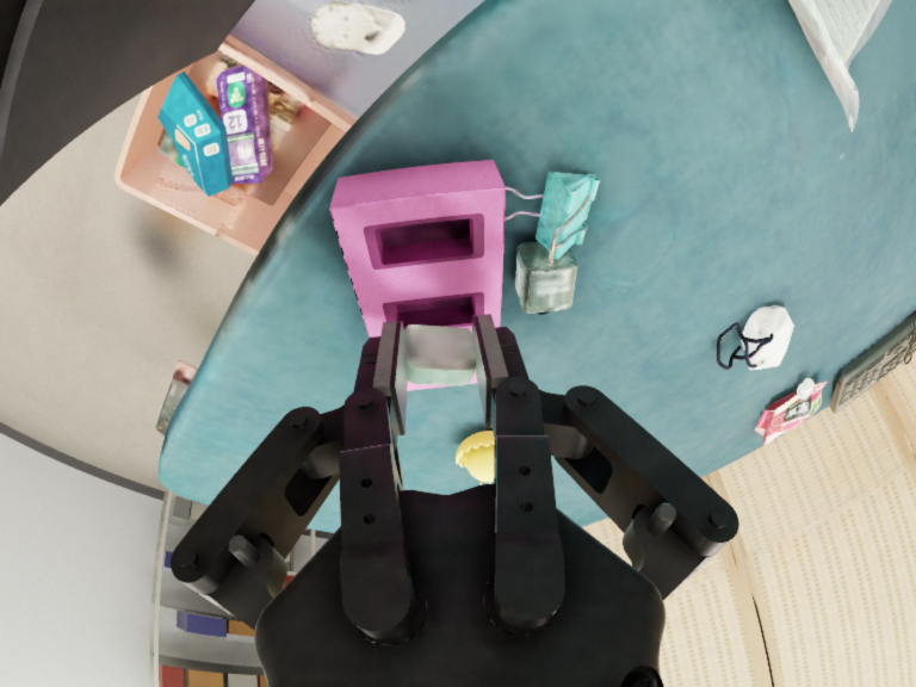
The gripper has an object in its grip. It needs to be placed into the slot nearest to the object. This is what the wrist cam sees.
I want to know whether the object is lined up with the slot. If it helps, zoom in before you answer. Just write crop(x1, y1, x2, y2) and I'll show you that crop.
crop(340, 250, 500, 410)
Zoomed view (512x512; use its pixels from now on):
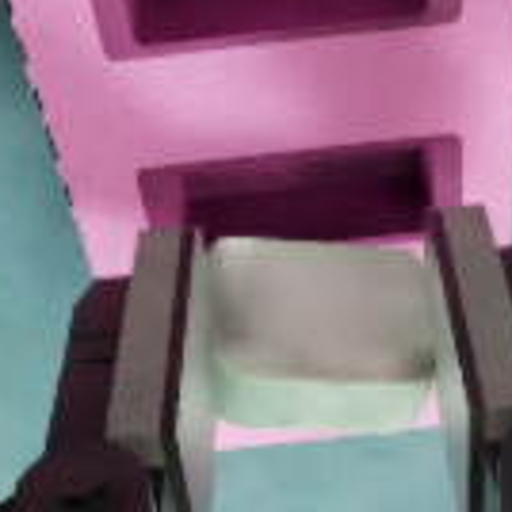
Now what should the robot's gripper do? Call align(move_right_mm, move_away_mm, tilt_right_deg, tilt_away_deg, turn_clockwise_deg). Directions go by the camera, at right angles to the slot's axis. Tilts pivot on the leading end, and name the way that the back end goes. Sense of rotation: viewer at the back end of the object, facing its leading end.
align(0.0, -3.0, 1, 2, -14)
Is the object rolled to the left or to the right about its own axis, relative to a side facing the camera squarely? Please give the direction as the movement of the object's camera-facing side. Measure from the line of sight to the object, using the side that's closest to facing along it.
right
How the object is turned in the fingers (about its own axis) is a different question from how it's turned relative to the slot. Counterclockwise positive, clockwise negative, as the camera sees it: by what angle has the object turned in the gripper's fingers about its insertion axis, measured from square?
-12°
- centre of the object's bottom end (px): (310,269)
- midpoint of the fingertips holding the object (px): (318,316)
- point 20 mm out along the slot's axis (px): (316,329)
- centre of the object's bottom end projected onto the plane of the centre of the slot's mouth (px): (305,220)
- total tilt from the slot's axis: 3°
